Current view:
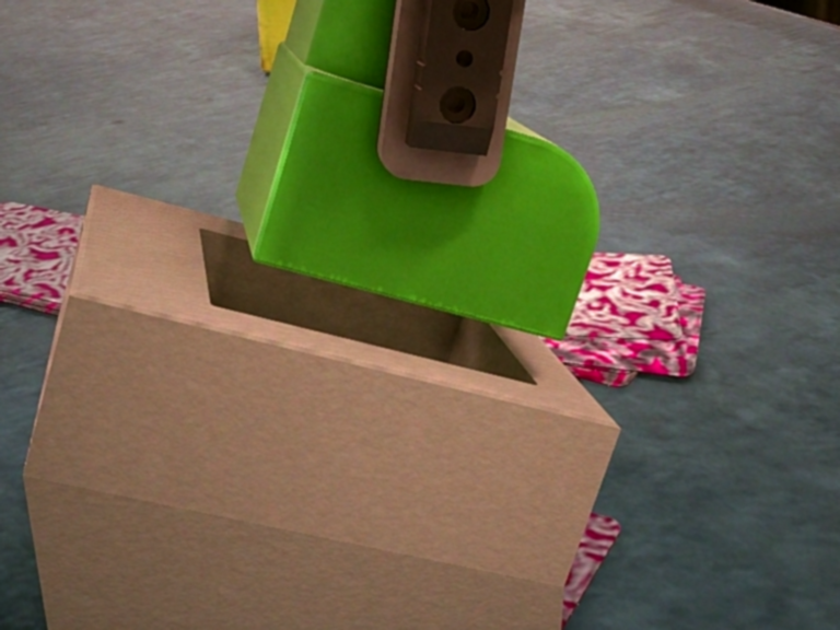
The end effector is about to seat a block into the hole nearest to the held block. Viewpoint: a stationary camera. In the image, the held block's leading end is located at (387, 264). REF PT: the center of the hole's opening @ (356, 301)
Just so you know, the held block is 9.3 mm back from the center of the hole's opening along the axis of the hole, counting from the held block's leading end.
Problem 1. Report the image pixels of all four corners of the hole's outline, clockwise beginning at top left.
(199, 227), (468, 297), (539, 386), (210, 305)

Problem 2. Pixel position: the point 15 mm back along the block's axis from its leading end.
(408, 197)

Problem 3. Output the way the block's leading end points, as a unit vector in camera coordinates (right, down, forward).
[-0.30, 0.93, 0.22]

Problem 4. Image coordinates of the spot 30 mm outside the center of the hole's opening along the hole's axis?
(398, 165)

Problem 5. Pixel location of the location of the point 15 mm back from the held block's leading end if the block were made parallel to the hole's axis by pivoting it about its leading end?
(408, 197)

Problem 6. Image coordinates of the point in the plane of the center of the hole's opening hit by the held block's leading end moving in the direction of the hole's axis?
(374, 305)

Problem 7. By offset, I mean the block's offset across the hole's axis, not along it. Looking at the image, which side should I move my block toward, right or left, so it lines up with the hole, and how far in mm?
Left, 3.9 mm

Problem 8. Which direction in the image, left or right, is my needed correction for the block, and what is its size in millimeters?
Left, 3.9 mm

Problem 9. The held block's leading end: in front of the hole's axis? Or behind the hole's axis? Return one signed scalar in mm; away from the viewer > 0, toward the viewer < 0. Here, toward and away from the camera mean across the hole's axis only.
0.6

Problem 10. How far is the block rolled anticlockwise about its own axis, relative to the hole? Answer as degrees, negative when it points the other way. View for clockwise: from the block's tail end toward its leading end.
0

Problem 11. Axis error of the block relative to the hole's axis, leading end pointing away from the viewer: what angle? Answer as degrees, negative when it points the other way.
0

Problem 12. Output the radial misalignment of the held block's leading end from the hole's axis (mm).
4.0 mm
